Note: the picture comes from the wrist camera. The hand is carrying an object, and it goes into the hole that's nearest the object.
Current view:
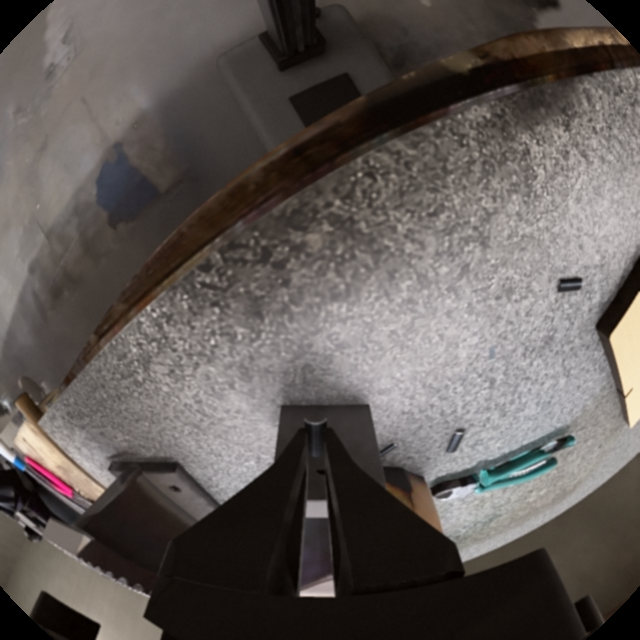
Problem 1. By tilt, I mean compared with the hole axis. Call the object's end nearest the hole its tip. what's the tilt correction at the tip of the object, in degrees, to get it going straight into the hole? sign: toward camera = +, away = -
+4°

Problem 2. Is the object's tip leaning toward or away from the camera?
It's leaning away from the camera.

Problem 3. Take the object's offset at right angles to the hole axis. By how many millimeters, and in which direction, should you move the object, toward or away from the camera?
2.5 mm away from the camera

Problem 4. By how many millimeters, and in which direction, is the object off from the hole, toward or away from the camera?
2.5 mm toward the camera

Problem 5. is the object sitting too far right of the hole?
no

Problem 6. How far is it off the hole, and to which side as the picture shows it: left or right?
3.9 mm to the left
